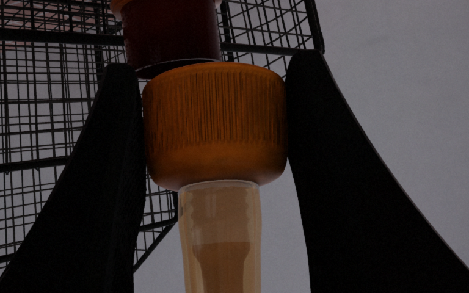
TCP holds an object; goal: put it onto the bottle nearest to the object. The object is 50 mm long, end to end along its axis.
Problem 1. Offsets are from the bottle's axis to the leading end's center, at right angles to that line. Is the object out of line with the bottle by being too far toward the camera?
Yes

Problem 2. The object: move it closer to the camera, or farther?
Farther

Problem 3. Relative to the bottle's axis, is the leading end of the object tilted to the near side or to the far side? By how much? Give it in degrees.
far side, 13°

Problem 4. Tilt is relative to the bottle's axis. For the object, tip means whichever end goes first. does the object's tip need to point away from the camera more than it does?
no
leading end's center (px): (214, 90)
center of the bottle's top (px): (176, 69)
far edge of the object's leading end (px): (213, 113)
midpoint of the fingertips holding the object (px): (214, 86)
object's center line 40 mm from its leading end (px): (225, 283)
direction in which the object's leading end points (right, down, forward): [-0.06, -0.90, 0.44]
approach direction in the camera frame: [-0.15, -0.96, 0.22]
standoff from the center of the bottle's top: 9 mm
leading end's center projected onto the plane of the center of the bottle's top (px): (208, 53)
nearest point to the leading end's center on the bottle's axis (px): (180, 103)
